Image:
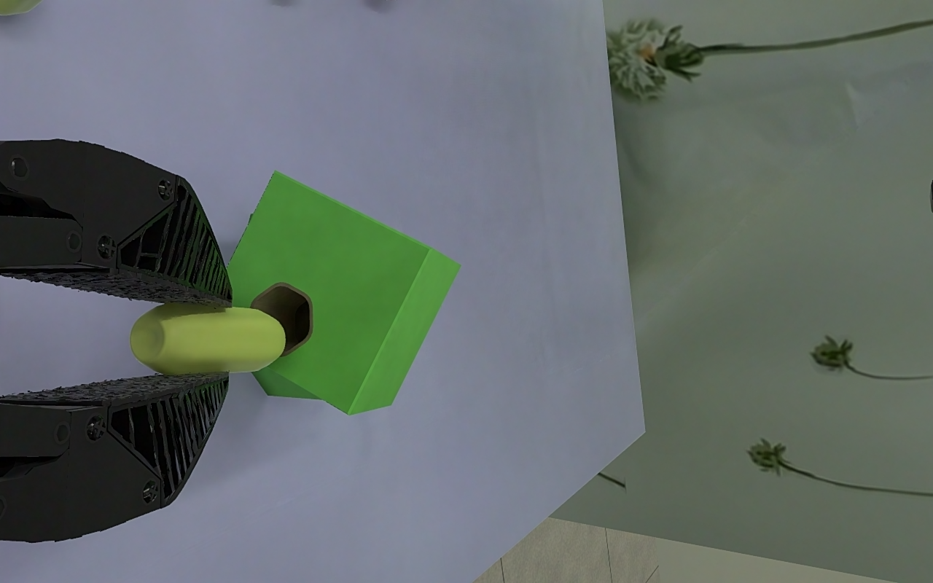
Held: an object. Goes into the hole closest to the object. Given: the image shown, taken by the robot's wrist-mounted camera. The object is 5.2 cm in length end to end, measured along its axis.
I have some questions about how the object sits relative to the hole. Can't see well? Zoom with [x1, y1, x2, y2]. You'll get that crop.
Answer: [100, 210, 340, 450]
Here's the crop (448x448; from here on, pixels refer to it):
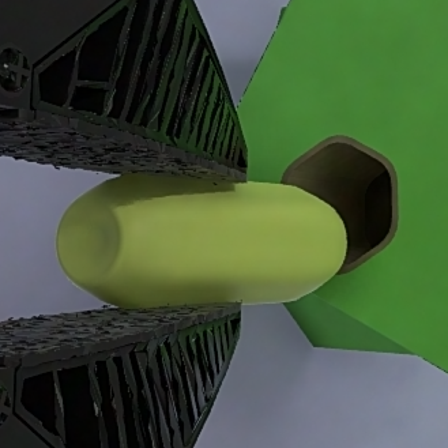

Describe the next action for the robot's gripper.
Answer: Swing the object's back end 8 deg toward the viewer, pivoting on its leading end. Shift the object 7.5 mm toward the top of the picture and 2.5 mm toward the viewer. Then guide it straight in.
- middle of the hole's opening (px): [338, 204]
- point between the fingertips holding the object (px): [217, 242]
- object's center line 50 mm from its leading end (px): [101, 240]
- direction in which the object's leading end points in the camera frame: [0.34, 0.08, 0.94]
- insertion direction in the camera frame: [0.22, 0.09, 0.97]
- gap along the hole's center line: 1.7 mm
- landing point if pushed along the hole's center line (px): [322, 243]
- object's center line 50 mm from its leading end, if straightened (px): [139, 237]
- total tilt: 8 deg
